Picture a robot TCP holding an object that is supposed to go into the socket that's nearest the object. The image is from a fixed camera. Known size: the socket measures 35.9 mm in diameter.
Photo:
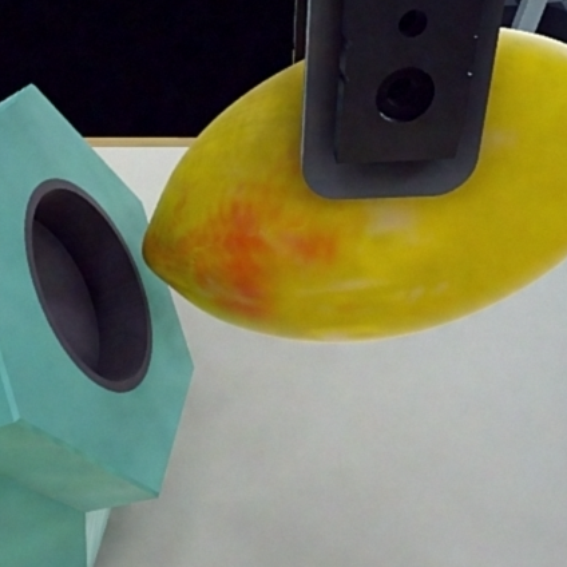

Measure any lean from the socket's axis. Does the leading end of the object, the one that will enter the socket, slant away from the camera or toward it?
toward
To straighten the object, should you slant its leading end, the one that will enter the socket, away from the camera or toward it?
away
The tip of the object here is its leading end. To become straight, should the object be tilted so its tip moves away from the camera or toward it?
It should be tilted so its tip moves away from the camera.
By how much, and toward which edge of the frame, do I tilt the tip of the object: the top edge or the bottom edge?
7.2° toward the bottom edge
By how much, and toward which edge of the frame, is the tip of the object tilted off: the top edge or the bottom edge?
7.2° toward the top edge
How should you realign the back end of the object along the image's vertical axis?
Tilt it up
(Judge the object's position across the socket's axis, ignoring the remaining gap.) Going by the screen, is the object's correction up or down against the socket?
The correction is down on the screen.
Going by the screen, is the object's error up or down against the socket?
The error is up on the screen.
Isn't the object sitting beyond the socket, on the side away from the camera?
Yes
